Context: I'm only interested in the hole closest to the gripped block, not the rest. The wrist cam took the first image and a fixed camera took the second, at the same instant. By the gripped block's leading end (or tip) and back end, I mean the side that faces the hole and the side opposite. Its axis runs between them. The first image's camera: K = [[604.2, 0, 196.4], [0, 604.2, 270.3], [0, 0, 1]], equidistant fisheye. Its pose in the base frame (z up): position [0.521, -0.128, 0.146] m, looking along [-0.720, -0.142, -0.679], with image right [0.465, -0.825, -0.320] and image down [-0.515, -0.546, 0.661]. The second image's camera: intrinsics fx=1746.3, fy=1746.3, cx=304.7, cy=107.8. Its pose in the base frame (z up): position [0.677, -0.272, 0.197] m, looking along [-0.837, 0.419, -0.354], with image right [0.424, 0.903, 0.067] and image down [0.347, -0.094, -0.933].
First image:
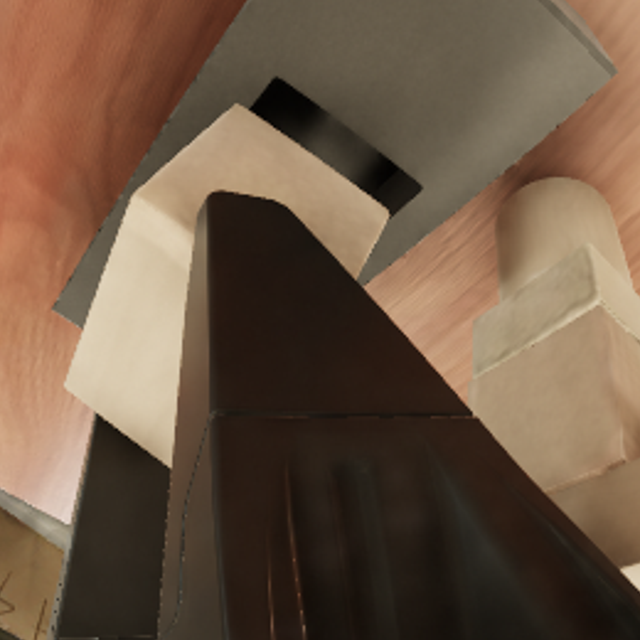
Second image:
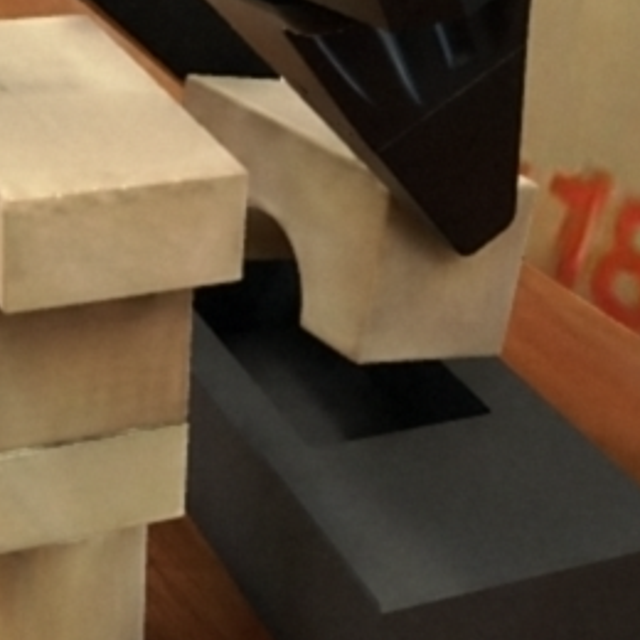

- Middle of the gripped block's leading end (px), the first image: [241, 264]
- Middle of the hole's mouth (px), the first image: [253, 237]
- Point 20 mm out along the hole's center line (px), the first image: [224, 307]
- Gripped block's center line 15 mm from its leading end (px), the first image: [201, 315]
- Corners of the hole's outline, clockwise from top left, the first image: [275, 74], [425, 188], [237, 347], [124, 274]
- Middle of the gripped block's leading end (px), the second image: [320, 290]
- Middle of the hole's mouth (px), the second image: [315, 335]
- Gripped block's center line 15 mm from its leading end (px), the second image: [337, 205]
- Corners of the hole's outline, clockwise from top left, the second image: [159, 268], [320, 245], [494, 412], [310, 448]
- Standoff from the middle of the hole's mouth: 8.4 mm
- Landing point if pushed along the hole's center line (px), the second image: [316, 335]
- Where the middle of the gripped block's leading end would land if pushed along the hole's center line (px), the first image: [252, 236]

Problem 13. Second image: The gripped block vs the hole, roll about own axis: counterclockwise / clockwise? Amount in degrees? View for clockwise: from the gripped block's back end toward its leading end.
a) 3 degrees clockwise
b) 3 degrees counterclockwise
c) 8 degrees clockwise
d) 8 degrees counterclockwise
d

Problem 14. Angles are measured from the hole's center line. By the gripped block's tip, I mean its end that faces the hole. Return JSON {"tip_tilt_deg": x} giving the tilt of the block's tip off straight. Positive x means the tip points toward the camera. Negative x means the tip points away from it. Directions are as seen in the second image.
{"tip_tilt_deg": 9}

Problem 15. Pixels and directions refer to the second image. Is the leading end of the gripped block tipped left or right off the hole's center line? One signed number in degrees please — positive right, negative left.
-7

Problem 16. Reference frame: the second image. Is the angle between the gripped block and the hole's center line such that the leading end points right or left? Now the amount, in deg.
Left, 7 degrees

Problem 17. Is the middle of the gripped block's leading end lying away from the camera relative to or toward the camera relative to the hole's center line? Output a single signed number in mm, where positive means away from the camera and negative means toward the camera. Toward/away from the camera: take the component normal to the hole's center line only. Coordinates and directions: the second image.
0.2
